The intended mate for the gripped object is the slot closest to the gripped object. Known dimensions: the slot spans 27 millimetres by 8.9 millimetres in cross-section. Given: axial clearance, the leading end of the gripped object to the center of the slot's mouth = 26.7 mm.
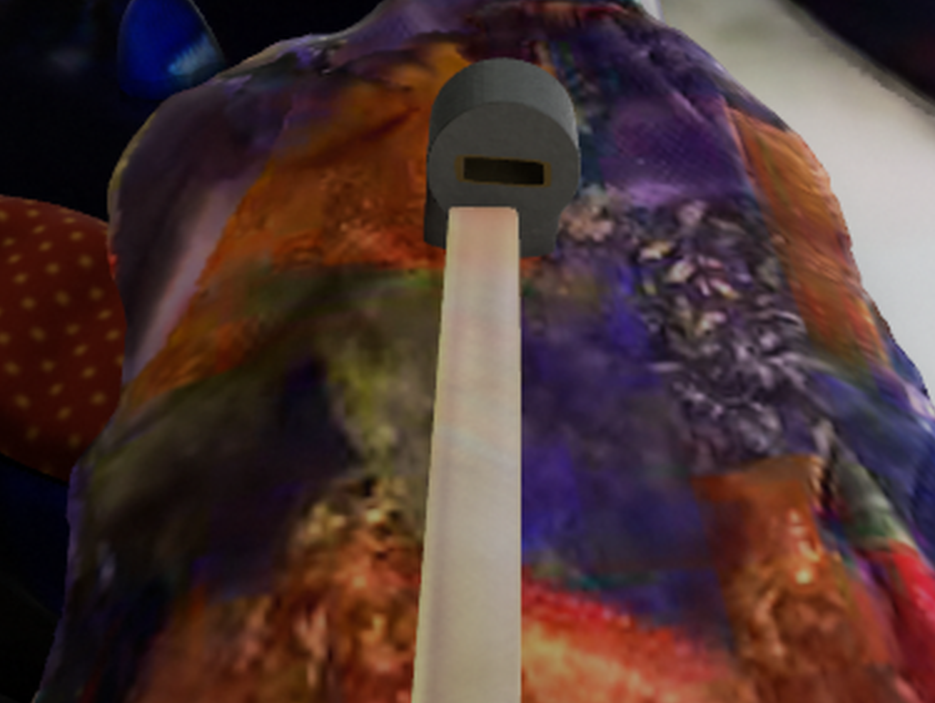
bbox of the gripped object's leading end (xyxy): [450, 205, 517, 214]
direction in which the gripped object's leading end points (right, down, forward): [0.06, -0.49, 0.87]
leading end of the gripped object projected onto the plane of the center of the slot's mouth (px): (484, 166)
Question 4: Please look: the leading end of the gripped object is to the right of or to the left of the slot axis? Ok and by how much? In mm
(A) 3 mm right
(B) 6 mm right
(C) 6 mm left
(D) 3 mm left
C
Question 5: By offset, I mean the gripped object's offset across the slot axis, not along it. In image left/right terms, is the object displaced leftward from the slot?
Yes
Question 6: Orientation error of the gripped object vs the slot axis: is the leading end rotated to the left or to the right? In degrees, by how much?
right, 0.6°
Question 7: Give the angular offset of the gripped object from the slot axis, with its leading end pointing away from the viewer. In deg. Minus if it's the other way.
-0.8
